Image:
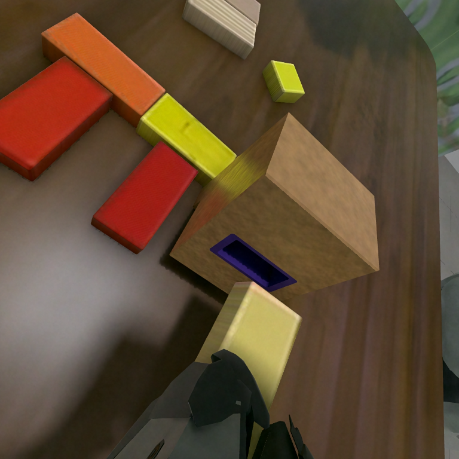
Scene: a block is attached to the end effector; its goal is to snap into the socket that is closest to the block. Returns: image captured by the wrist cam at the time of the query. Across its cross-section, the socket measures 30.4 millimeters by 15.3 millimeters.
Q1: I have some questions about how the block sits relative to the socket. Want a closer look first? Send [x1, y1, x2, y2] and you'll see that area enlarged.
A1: [190, 180, 380, 370]
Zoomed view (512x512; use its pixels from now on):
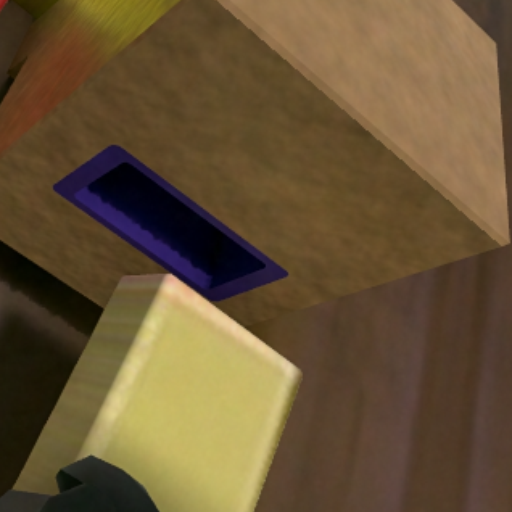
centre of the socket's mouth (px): [169, 230]
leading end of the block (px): [212, 322]
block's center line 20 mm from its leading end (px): [159, 443]
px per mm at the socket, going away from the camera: 3.5
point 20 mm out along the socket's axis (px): [135, 339]
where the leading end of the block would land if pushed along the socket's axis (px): [224, 269]
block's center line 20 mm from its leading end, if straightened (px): [183, 445]
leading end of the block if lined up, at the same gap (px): [153, 282]
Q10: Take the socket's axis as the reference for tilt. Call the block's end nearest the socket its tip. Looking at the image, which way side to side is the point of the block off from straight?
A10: Right
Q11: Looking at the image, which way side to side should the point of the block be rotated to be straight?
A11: Left
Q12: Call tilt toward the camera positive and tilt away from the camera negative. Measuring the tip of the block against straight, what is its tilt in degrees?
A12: +12.6°
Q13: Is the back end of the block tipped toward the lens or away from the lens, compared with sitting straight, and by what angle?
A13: Away from the lens, 12.6°
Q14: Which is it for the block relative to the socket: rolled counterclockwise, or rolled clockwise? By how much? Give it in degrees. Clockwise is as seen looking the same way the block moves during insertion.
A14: clockwise, 1.5°
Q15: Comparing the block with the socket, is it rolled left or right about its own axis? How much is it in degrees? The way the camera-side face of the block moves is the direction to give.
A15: right, 1.5°
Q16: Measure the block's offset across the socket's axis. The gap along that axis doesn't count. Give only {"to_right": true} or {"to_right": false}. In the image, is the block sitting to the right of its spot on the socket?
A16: {"to_right": true}
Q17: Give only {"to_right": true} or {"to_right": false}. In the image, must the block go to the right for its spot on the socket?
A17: {"to_right": false}
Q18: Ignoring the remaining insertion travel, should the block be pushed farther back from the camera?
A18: No.
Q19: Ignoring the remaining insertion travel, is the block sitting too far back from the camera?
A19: Yes.
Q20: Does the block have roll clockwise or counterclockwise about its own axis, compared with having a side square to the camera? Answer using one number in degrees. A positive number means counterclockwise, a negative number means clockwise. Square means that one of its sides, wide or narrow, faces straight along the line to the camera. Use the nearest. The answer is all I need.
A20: -33.5
